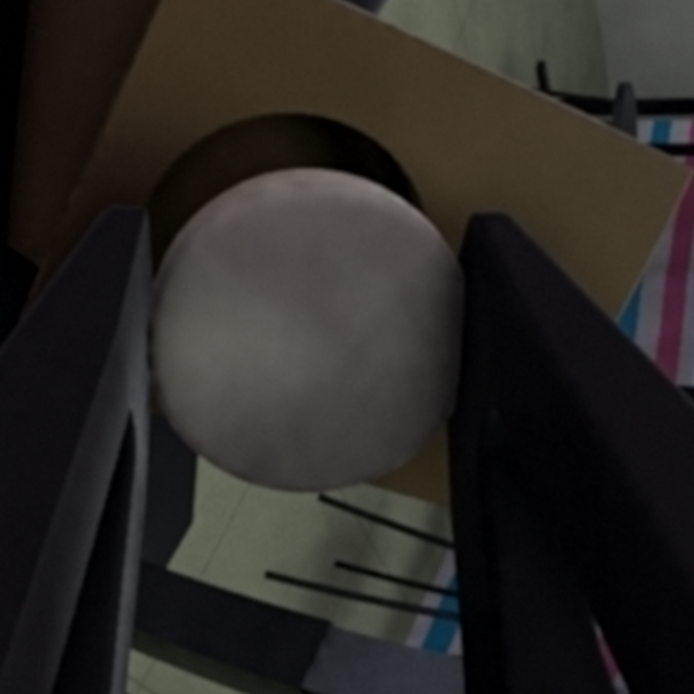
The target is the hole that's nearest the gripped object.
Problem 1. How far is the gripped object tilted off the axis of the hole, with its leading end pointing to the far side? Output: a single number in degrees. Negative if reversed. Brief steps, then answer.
Leading end at x=303, y=313
10 mm back along its center line: x=312, y=344
If it were straight, that would be at x=318, y=364
The difference has a component of 19.8 px to the near side
At about 11.05 px/mm, that's 19.8 / 11.05 = 1.8 mm
Its rear end leans asin(1.8 / 10) = 10° that way, so its leading end points to the far side
Answer: 10

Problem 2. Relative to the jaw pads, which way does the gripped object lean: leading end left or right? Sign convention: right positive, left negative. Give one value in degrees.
0

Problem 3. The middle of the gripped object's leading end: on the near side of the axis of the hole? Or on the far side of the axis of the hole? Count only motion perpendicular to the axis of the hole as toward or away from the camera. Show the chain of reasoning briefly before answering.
Leading end at x=303, y=313, hole at x=284, y=256
Gap along the axis ≈ 4.5 mm
Pushed straight in, it lands at x=298, y=294
Its miss has a component of 39.7 px to the far side
Scale that way ≈ 9.84 px/mm
Offset = 39.7 / 9.84 = 4.0 mm
Answer: far side
